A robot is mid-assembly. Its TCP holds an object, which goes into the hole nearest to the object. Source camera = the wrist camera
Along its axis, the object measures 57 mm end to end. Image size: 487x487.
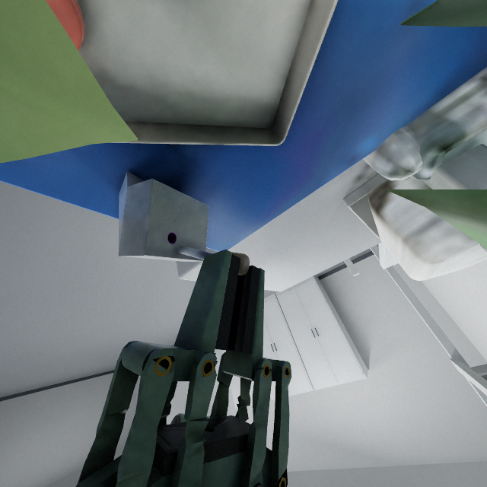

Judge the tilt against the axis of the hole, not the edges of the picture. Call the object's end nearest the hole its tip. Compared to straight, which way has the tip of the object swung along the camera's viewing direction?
Toward the camera

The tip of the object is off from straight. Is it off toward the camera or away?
toward

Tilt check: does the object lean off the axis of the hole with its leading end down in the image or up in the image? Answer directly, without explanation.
Up

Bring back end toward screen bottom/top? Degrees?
Toward screen top, 11°

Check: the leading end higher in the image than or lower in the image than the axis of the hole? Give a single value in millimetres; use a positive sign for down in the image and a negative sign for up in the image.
8.6

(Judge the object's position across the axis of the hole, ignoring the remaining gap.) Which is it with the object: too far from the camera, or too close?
Too far from the camera, 6.3 mm.

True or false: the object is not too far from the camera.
False
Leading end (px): (180, 249)
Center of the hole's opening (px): (172, 238)
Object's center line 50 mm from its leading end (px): (237, 261)
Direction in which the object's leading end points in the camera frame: [-0.89, -0.15, 0.43]
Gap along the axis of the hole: 1.0 mm
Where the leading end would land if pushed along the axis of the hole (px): (179, 249)
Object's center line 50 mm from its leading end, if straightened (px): (236, 247)
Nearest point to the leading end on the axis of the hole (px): (173, 238)
